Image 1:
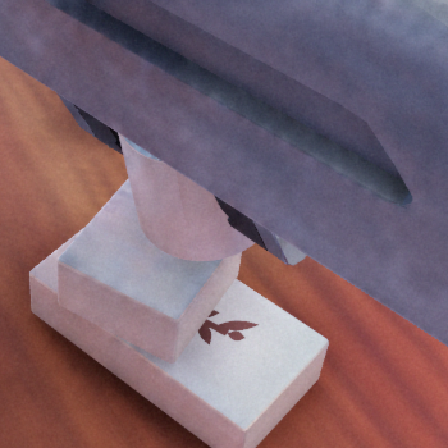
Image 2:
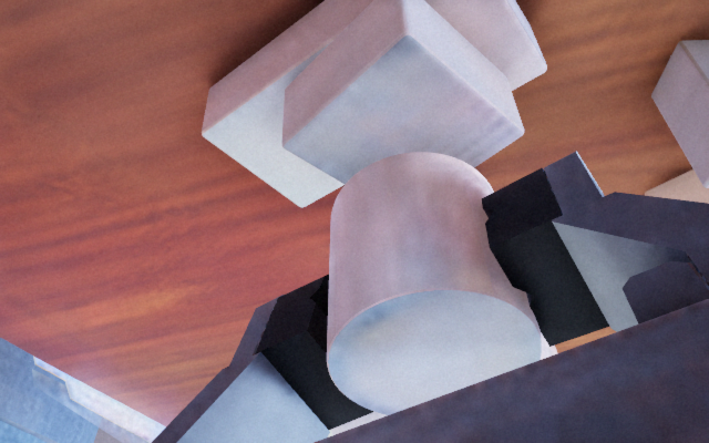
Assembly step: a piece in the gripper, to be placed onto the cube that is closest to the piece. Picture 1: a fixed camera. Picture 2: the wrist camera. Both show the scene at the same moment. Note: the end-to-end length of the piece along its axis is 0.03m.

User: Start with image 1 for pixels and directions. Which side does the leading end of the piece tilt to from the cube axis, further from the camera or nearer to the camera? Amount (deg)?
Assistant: further, 5.0°
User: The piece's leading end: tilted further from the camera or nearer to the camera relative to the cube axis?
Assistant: further
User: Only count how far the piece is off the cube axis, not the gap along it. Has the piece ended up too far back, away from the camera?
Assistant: Yes
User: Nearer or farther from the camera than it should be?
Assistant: farther
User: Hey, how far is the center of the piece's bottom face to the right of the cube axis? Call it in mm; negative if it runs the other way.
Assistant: 10.4
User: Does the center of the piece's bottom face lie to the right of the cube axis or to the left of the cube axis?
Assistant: right
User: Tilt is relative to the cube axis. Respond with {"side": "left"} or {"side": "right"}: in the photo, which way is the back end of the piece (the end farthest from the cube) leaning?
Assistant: {"side": "left"}
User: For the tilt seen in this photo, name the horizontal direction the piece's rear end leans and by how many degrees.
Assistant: Left, 10.1°
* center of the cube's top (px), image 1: (152, 244)
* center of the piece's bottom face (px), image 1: (206, 205)
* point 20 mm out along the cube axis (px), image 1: (157, 177)
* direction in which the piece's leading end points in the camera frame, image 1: [0.16, 0.61, 0.78]
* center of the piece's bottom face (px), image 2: (413, 220)
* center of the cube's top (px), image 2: (403, 140)
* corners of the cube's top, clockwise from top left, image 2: (277, 147), (408, 29), (529, 134), (400, 219)
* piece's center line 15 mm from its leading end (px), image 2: (422, 283)
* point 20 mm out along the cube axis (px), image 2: (417, 235)
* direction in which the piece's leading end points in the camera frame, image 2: [-0.01, -0.65, 0.76]
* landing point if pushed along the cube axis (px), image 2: (408, 186)
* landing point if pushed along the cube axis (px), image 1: (203, 231)
